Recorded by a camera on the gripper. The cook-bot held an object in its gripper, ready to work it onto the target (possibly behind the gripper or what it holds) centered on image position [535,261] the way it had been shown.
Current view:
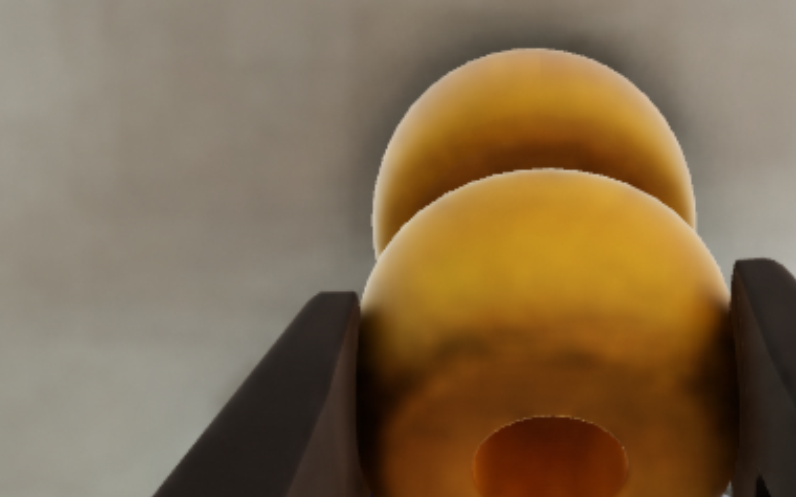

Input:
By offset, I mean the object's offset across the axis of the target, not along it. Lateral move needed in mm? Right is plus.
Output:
-0.6 mm
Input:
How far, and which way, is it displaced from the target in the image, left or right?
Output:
0.6 mm right
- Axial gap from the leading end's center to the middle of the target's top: 10.5 mm
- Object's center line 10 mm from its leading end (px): (547, 382)
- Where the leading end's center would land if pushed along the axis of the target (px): (541, 230)
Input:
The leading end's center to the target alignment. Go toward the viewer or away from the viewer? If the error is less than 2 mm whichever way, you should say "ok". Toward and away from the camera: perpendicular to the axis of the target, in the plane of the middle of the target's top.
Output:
Away
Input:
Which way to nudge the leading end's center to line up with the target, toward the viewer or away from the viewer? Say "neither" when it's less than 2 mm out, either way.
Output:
Away
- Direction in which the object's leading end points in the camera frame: [-0.01, -0.59, 0.81]
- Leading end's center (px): (544, 289)
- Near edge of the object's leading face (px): (538, 156)
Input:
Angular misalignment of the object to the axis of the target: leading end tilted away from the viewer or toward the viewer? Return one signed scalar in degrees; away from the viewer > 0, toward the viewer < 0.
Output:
-14
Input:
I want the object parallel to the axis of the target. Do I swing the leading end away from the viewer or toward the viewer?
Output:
Away
